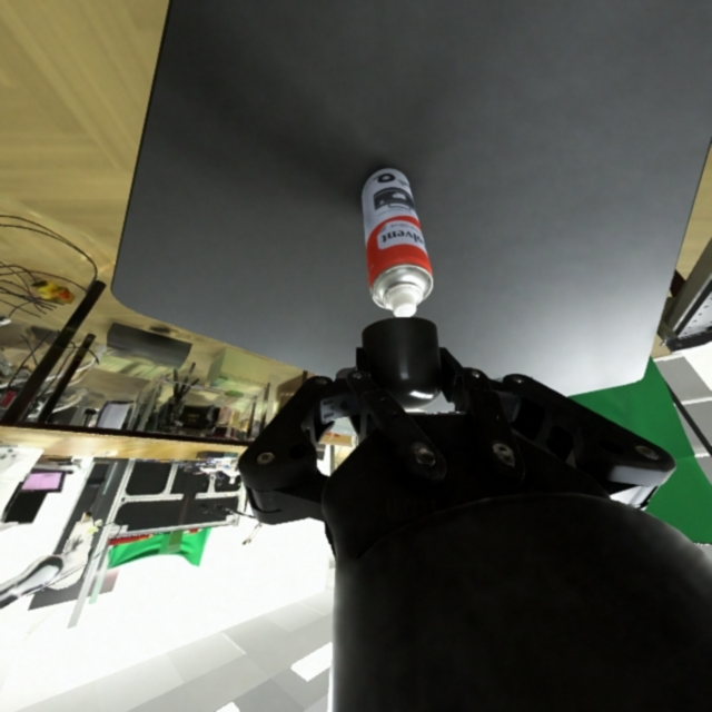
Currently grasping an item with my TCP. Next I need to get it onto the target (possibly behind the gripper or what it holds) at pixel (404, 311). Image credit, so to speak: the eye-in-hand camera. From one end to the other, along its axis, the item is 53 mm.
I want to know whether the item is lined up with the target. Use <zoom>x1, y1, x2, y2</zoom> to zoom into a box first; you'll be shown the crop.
<zoom>320, 240, 500, 420</zoom>
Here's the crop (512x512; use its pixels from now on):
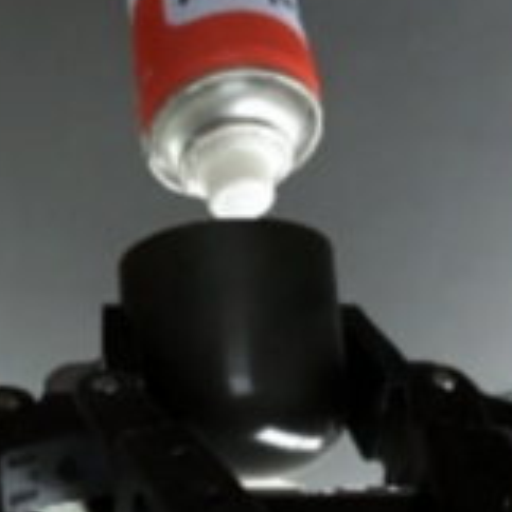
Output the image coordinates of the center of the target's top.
(241, 203)
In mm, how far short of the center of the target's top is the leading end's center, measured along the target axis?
23.1 mm
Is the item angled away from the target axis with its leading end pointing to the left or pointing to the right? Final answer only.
right
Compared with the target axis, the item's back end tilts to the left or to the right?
left
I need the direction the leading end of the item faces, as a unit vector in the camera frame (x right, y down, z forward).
[-0.01, -0.95, 0.30]
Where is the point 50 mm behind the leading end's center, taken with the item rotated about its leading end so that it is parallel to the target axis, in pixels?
(250, 457)
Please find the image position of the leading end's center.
(223, 263)
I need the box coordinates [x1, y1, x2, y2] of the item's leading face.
[118, 216, 332, 299]
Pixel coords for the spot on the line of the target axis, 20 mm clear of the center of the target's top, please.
(251, 264)
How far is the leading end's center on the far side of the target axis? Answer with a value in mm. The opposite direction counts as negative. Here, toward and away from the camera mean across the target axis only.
-7.3
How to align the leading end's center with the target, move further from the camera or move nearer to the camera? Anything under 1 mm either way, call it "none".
further
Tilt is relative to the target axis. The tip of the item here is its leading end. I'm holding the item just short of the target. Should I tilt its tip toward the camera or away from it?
Away from the camera.
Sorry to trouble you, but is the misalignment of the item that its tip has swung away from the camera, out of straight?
No
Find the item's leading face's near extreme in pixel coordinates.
(211, 218)
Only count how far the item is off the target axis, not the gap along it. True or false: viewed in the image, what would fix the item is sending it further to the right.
True
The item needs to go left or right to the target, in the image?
Right
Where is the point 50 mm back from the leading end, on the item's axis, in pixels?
(237, 466)
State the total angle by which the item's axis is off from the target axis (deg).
11°
